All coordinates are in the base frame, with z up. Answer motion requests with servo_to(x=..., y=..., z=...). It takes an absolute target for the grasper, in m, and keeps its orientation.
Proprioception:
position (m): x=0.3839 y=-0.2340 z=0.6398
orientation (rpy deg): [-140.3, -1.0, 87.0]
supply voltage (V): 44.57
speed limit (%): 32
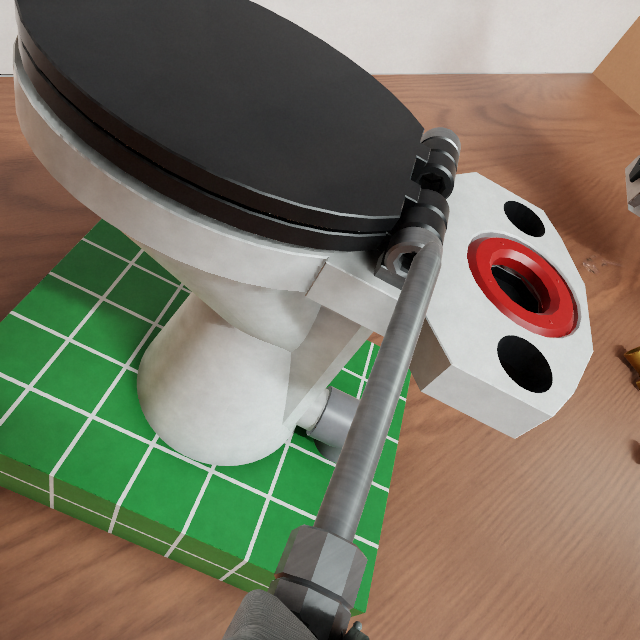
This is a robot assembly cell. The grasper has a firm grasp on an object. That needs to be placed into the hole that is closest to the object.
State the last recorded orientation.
[-140.3, -1.0, 87.0]
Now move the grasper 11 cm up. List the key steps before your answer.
Now at x=0.3839 y=-0.2340 z=0.6398
Move by x=0.0000 y=0.0000 z=0.1100
x: 0.3839 + 0.0000 = 0.3839
y: -0.2340 + 0.0000 = -0.2340
z: 0.6398 + 0.1100 = 0.7498
Answer: servo_to(x=0.3839, y=-0.2340, z=0.7498)
